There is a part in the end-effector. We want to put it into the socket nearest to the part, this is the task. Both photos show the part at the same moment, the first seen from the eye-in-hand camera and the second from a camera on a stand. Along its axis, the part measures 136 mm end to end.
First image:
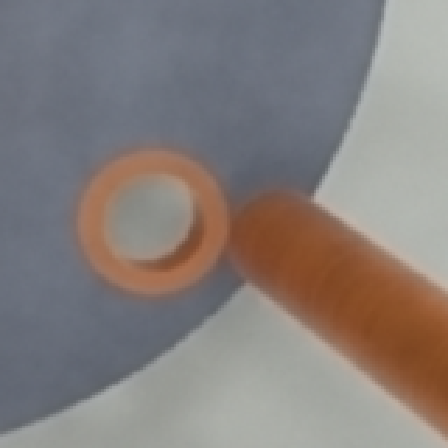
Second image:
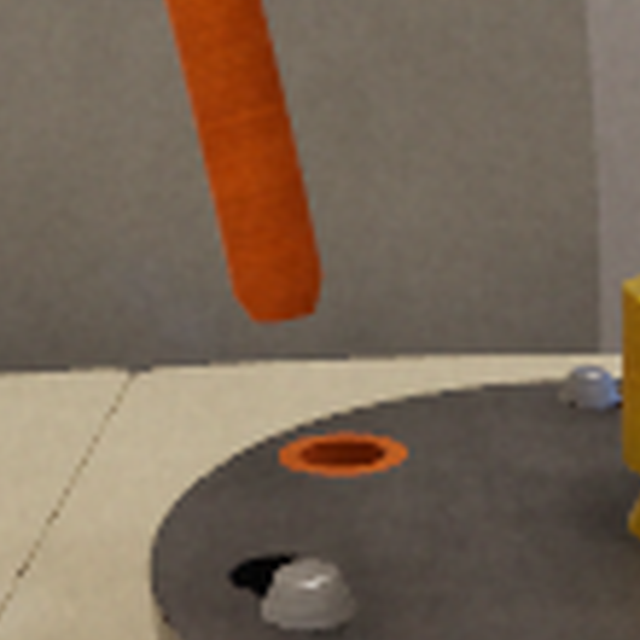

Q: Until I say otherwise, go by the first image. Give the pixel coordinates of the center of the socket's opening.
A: (155, 223)
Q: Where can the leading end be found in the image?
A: (265, 230)
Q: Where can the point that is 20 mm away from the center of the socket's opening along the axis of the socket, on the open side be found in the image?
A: (198, 263)
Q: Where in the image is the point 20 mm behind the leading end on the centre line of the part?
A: (338, 283)
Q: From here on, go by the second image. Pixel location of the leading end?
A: (283, 315)
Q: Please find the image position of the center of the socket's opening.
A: (342, 453)
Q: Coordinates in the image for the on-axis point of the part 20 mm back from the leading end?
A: (252, 163)
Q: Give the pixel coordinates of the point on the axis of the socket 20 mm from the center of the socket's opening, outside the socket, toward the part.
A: (334, 310)
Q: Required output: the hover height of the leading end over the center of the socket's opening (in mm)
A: 21 mm
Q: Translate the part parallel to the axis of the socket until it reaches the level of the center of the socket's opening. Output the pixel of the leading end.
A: (294, 467)
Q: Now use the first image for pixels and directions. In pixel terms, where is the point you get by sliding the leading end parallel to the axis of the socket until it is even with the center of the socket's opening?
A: (215, 190)
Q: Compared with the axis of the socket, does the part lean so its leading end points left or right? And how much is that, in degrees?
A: left, 5 deg
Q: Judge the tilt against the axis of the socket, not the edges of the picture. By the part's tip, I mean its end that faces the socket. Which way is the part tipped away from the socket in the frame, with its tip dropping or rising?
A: rising
